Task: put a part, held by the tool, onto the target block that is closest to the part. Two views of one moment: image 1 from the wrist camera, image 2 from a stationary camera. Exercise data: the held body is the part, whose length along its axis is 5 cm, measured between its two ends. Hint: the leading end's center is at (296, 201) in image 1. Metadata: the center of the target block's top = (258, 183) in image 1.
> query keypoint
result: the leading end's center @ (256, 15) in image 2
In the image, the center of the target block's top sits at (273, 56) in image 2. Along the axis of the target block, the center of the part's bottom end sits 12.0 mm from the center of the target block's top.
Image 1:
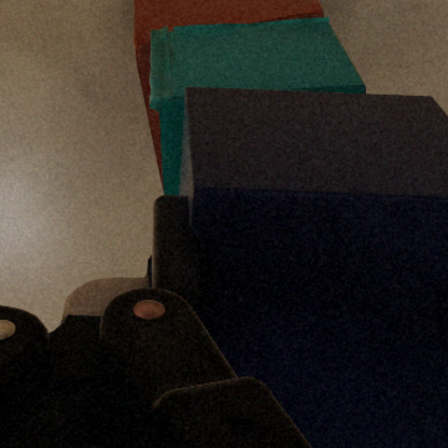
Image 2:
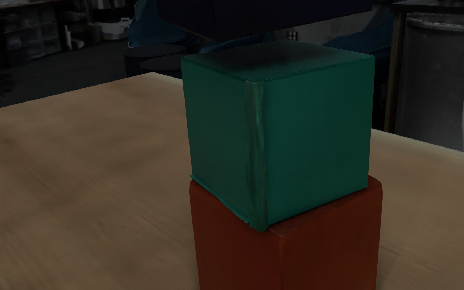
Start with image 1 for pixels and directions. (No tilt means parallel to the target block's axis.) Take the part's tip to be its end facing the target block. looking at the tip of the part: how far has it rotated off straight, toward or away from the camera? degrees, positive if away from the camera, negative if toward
+4°
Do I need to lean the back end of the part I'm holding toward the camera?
No.
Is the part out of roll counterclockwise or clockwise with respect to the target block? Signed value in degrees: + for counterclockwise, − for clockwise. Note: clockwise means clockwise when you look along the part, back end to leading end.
-6
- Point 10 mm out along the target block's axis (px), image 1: (264, 205)
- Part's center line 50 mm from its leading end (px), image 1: (335, 333)
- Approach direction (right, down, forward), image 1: [0.00, -0.47, 0.88]
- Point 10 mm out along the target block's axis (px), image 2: (273, 23)
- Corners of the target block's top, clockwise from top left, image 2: (178, 56), (285, 38), (381, 55), (255, 83)
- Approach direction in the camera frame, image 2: [0.06, 0.92, 0.39]
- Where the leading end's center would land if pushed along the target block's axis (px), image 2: (257, 54)
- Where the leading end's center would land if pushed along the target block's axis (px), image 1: (288, 175)
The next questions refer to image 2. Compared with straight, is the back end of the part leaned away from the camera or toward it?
Toward the camera
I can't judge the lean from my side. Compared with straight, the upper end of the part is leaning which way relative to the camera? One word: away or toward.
toward
